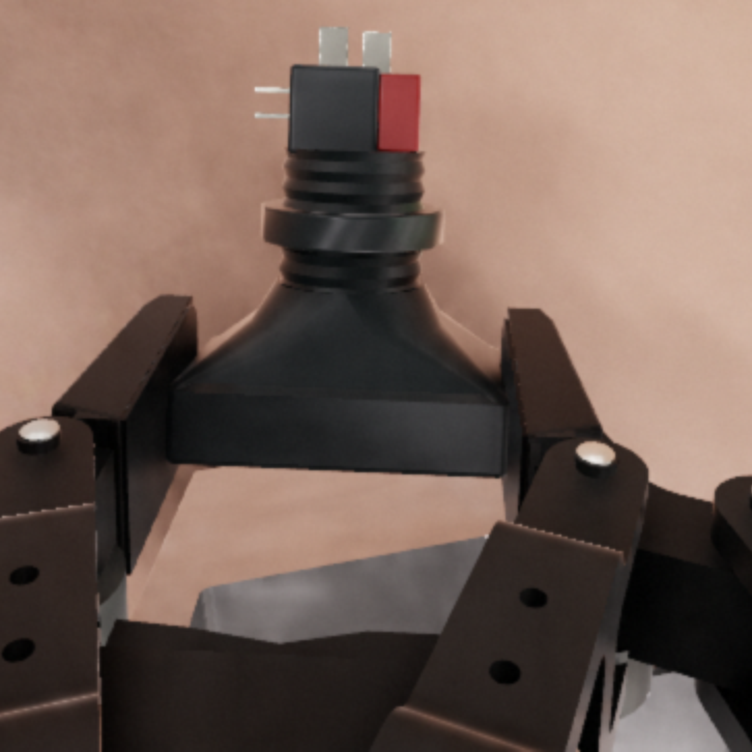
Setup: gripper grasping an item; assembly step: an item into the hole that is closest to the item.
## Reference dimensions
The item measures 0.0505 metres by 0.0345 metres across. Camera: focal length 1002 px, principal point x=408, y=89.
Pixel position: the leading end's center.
x=345, y=433
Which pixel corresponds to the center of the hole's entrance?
x=360, y=609
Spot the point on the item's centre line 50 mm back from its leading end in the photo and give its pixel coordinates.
x=356, y=120
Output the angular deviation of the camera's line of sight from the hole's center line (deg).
66 degrees
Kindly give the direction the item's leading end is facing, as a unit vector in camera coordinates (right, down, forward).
[-0.03, 1.00, -0.01]
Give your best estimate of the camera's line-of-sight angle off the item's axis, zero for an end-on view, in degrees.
72 degrees
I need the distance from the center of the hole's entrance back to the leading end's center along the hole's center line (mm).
22 mm
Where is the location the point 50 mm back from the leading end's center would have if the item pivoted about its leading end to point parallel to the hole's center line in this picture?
x=299, y=123
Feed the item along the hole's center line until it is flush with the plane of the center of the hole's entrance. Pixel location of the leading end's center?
x=365, y=572
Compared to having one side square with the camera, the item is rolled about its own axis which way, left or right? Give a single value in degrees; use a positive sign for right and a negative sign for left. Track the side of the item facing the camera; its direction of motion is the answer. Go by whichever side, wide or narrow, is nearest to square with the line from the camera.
-4
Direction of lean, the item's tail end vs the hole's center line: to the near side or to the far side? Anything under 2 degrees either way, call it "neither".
near side
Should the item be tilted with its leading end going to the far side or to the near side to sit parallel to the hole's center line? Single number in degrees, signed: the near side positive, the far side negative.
3
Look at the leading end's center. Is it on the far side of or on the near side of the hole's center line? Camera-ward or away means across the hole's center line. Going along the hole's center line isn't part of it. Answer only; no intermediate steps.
far side
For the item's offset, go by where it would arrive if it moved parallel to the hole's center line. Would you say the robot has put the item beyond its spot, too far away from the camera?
Yes
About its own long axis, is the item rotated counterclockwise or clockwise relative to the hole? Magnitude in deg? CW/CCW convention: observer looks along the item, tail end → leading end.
clockwise, 6 degrees
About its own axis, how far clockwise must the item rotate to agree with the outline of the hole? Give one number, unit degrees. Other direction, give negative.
-6
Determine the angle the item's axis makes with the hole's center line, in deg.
11 degrees
